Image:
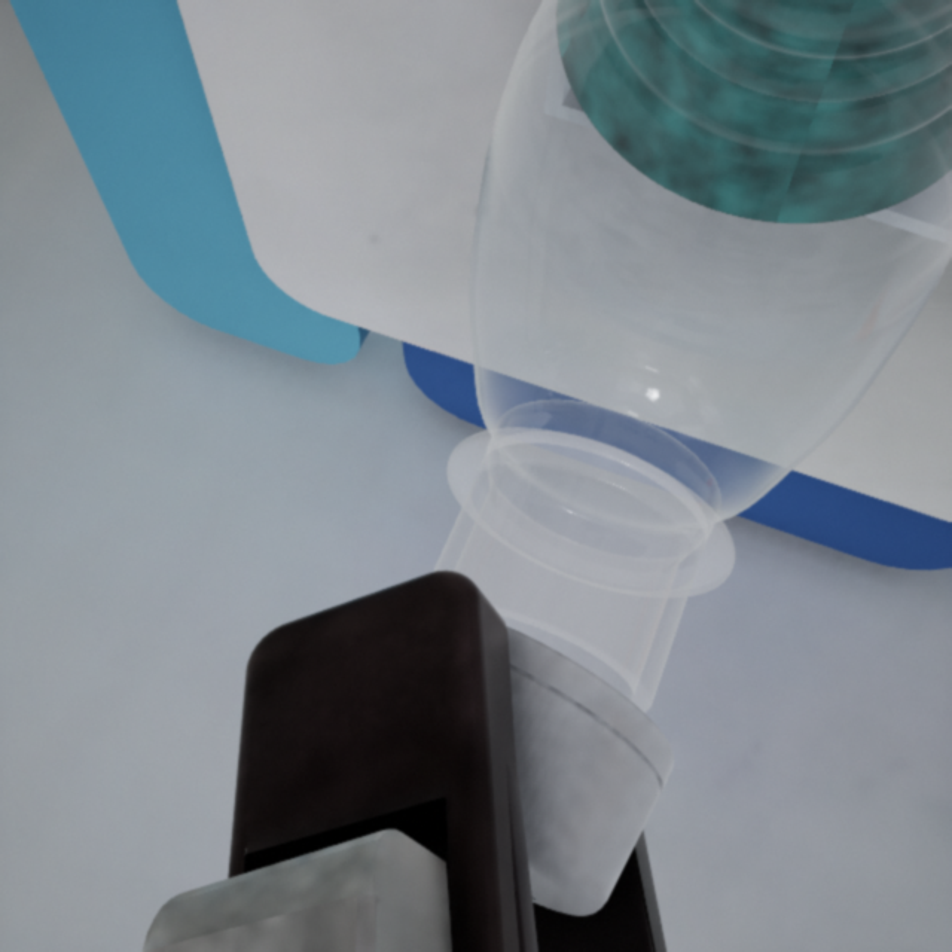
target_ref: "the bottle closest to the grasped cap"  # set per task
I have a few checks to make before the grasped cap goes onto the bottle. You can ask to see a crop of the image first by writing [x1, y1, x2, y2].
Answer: [330, 450, 780, 900]
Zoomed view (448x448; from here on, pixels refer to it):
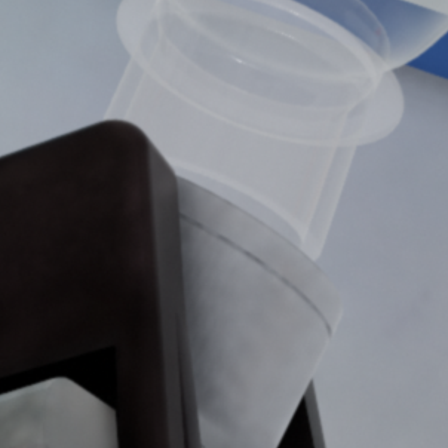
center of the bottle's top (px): (198, 212)
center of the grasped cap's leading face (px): (192, 237)
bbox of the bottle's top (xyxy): [83, 149, 321, 269]
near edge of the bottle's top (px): (213, 172)
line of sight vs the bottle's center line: 73 degrees
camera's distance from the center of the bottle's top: 11.2 cm
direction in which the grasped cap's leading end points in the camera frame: [0.46, -0.79, 0.40]
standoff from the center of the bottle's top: 2.6 mm
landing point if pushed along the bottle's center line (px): (201, 214)
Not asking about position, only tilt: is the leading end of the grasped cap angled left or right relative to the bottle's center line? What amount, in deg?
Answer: right, 6 degrees
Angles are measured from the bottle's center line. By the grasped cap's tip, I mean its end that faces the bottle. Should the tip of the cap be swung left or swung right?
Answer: It should be swung left.
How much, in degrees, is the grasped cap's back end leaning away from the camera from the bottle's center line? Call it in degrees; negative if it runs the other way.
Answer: 0
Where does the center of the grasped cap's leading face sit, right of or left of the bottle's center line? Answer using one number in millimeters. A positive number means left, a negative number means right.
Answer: -0.3
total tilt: 6 degrees
